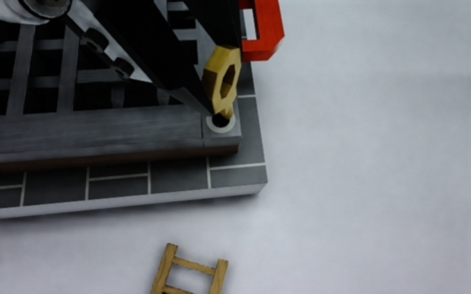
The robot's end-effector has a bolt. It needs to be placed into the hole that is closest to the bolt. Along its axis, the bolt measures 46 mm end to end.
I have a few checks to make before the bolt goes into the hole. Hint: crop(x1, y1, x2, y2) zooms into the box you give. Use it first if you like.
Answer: crop(180, 50, 280, 150)
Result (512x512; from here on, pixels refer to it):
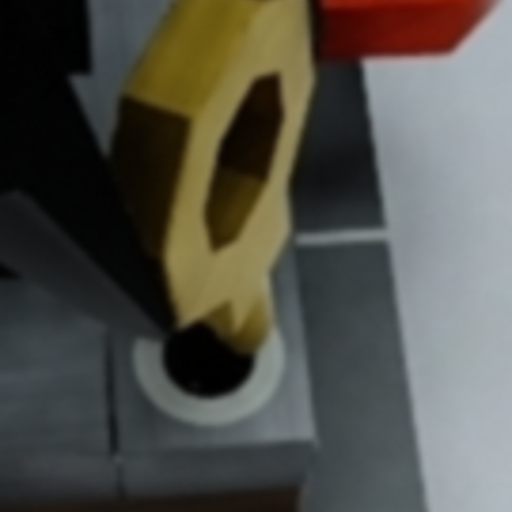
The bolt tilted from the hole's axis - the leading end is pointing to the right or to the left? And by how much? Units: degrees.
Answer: 7° right
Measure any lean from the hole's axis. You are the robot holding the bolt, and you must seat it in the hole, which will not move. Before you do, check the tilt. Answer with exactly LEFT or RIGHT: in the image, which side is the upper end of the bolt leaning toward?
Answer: LEFT
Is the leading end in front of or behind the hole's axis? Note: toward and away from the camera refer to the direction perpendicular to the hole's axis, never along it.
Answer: Behind
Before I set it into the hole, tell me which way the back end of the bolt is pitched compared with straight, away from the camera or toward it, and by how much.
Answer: Away from the camera by 2°
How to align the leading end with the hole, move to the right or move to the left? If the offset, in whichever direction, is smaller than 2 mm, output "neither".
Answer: Left
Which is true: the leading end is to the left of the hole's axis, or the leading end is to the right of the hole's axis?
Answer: Right
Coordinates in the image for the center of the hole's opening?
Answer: x=208, y=355
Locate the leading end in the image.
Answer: x=247, y=339
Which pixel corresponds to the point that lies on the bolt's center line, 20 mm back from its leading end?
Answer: x=226, y=234
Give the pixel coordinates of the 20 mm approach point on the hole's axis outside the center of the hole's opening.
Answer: x=210, y=262
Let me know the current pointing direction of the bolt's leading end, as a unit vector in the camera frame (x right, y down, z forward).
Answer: [0.06, 0.36, 0.93]
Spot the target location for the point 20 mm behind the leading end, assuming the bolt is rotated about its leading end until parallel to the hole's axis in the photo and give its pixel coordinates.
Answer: x=254, y=243
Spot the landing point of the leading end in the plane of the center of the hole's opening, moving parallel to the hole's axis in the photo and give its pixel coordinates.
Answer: x=246, y=345
